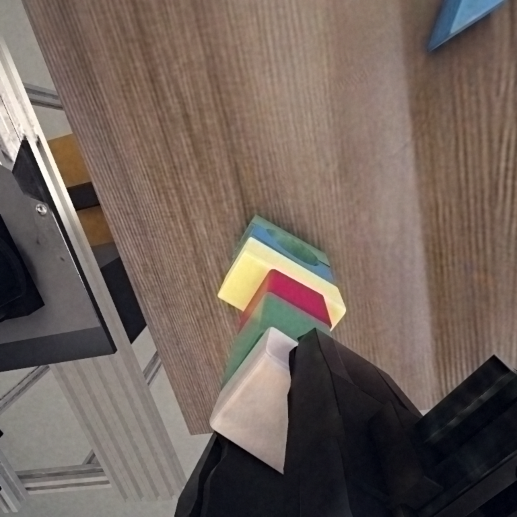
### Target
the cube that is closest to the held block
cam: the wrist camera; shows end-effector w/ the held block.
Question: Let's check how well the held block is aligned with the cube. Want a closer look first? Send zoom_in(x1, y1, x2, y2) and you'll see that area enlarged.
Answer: zoom_in(200, 260, 410, 470)
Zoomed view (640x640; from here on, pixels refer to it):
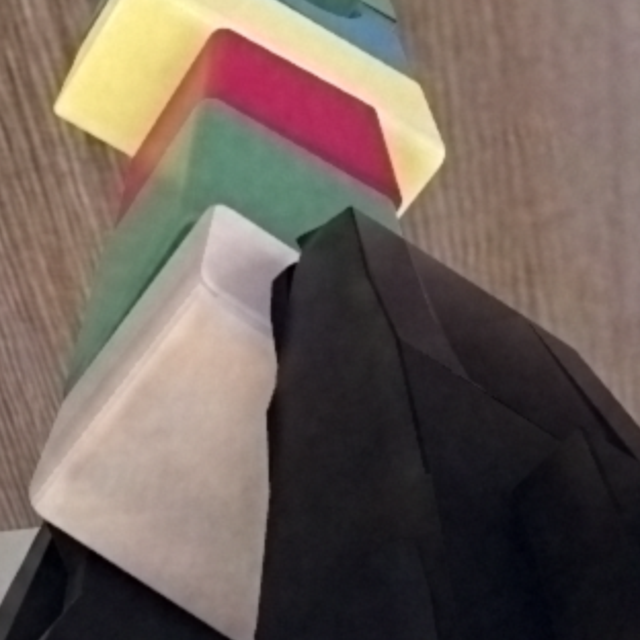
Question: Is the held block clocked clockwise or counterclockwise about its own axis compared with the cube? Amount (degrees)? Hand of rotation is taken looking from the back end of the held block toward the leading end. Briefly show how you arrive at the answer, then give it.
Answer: Across its leading end, its midline runs from (135, 299) to (389, 465)
Matched to the cube, that would run from (133, 303) to (392, 461)
So it's rolled about 2° clockwise
Answer: Clockwise, 2°
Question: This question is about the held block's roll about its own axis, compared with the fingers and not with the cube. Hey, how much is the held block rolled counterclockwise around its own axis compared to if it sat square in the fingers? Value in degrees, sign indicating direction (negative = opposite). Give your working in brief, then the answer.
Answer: Across its leading end, its midline runs from (135, 299) to (389, 465)
Square in the fingers, that would run from (137, 297) to (386, 467)
So it's rolled about 1° counterclockwise
Answer: 1
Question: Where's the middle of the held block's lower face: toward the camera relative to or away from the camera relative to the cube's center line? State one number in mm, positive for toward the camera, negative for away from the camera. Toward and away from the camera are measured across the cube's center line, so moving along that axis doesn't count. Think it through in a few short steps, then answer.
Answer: Leading end at (262, 382), cube at (241, 382)
Gap along the axis ≈ 3.0 mm
Pushed straight on, it lands at (263, 361)
Its miss has a component of 21.5 px toward the camera
Scale that way ≈ 7.89 px/mm
Offset = 21.5 / 7.89 = 2.7 mm
Answer: 2.7
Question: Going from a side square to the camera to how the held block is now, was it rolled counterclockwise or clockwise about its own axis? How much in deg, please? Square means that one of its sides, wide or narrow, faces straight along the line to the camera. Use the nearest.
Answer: Clockwise, 29°
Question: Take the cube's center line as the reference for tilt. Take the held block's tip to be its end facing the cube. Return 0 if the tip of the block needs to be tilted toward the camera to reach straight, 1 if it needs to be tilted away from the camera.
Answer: 0
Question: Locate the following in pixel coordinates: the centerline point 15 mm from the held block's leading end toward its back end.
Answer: (251, 497)
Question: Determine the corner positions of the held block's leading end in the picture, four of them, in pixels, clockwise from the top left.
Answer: (215, 192), (480, 367), (306, 554), (63, 396)
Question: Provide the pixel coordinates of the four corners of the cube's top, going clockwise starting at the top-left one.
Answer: (189, 209), (444, 352), (286, 534), (51, 410)
